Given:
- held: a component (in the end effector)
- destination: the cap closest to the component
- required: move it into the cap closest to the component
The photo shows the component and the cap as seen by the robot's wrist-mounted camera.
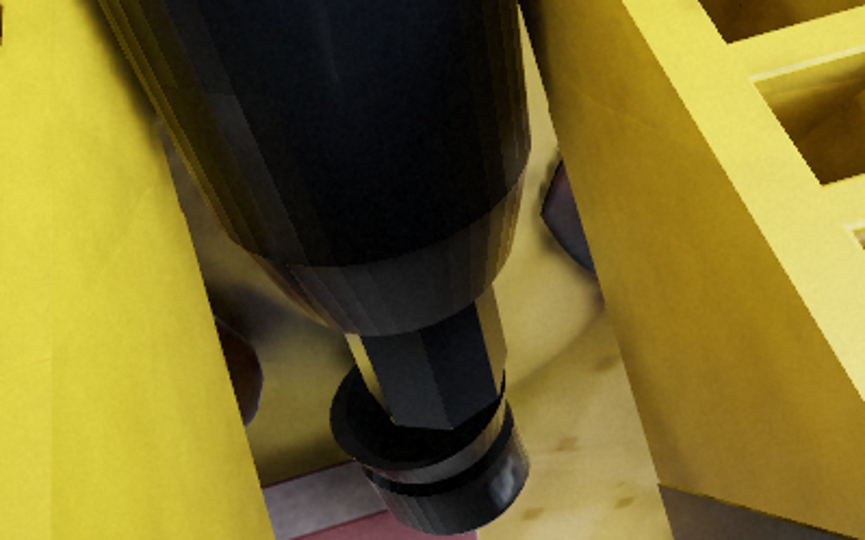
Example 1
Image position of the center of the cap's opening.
(417, 396)
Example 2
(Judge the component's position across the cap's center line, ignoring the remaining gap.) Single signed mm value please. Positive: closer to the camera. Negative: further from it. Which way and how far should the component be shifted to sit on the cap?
-5.3
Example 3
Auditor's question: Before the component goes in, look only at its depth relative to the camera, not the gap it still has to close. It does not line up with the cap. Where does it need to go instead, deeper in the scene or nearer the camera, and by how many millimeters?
Deeper in the scene, 5.3 mm
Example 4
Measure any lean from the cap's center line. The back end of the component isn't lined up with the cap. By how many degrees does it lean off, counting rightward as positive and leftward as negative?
+4.1°
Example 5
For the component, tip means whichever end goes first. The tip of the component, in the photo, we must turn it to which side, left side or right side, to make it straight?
right
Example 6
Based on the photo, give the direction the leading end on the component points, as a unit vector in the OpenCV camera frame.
[0.20, 0.67, 0.72]
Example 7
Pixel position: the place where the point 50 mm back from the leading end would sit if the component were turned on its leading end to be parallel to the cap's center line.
(306, 68)
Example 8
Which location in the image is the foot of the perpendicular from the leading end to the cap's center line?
(397, 355)
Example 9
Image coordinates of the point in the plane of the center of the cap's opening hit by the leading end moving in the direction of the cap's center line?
(455, 412)
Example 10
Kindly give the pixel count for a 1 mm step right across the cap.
7.0
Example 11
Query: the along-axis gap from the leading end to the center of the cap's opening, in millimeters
10.1 mm
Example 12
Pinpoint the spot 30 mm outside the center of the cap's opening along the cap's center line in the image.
(352, 259)
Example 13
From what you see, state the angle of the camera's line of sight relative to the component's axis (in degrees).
37.6°
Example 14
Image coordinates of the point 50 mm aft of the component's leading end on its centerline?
(342, 56)
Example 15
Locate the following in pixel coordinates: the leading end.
(437, 370)
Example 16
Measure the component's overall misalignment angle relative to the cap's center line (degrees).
4.1°
